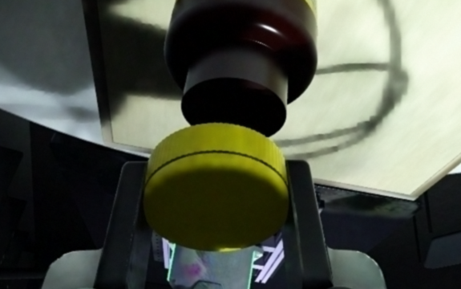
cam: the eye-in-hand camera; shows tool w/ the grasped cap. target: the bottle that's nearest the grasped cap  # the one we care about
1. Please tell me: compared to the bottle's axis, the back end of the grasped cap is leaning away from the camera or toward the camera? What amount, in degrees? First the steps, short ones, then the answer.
Leading end at [217, 173]
10 mm back along its center line: [216, 201]
If it were straight, that would be at [212, 204]
The difference has a component of 3.2 px toward the camera
At about 1.54 px/mm, that's 3.2 / 1.54 = 2.1 mm
Its back end leans asin(2.1 / 10) = 12° that way, so its leading end points away from the camera
Final answer: Toward, 12°

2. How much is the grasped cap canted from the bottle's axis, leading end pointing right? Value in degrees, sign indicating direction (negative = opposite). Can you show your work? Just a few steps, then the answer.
Leading end at [217, 173]
10 mm back along its center line: [216, 201]
If it were straight, that would be at [212, 204]
The difference has a component of 3.5 px right
At about 3.64 px/mm, that's 3.5 / 3.64 = 1.0 mm
Its back end leans asin(1.0 / 10) = 6° that way, so its leading end points left
Final answer: -6

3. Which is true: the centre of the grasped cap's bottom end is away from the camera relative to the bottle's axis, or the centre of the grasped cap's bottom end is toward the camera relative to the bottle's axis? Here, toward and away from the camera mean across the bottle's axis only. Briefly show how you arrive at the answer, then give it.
Leading end at [217, 173], bottle at [233, 113]
Gap along the axis ≈ 17.7 mm
Pushed straight on, it lands at [224, 123]
Its miss has a component of 11.7 px away from the camera
Scale that way ≈ 1.92 px/mm
Offset = 11.7 / 1.92 = 6.1 mm
Final answer: Away

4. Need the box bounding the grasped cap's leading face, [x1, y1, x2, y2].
[147, 122, 286, 213]

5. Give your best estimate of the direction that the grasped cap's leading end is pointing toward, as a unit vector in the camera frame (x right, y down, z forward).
[-0.02, -0.69, 0.73]

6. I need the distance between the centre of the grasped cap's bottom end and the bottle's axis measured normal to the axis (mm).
6.5 mm
